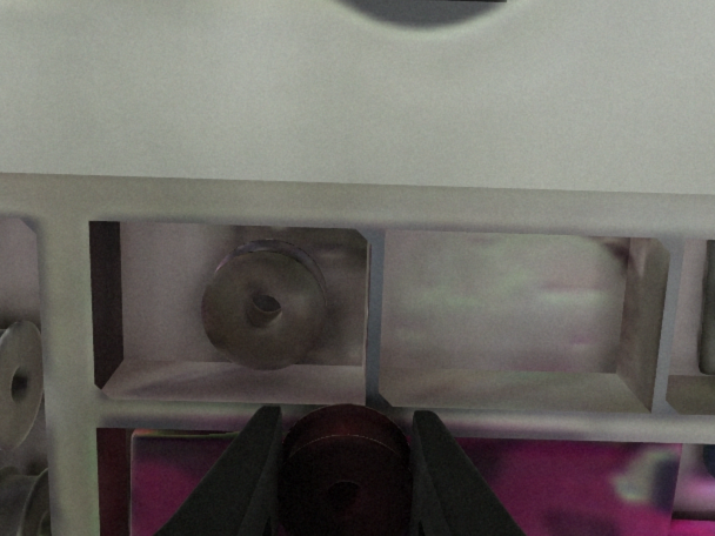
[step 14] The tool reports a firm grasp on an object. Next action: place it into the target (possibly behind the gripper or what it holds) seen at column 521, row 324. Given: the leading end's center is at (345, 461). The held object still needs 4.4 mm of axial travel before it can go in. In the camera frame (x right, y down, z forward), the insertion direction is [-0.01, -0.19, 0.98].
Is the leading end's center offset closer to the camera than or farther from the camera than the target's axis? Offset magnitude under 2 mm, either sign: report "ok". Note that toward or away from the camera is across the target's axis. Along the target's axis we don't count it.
farther

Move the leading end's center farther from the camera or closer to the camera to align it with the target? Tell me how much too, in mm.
12.5 mm closer

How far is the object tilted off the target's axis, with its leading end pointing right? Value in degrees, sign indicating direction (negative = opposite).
2

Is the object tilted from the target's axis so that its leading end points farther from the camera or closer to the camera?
closer

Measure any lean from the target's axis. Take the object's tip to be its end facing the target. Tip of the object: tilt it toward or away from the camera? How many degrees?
Away, 6°

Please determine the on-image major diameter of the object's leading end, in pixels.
132

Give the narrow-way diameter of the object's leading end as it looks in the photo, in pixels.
112

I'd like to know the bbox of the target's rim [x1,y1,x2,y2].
[376, 229, 673, 414]

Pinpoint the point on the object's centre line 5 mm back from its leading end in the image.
(345, 482)

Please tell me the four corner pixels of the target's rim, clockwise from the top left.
(384, 229), (673, 237), (651, 414), (376, 406)

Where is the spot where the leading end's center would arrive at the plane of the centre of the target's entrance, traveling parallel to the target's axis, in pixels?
(345, 445)

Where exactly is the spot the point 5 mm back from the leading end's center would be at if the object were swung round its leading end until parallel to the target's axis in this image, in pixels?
(345, 479)

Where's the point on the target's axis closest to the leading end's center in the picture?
(529, 334)
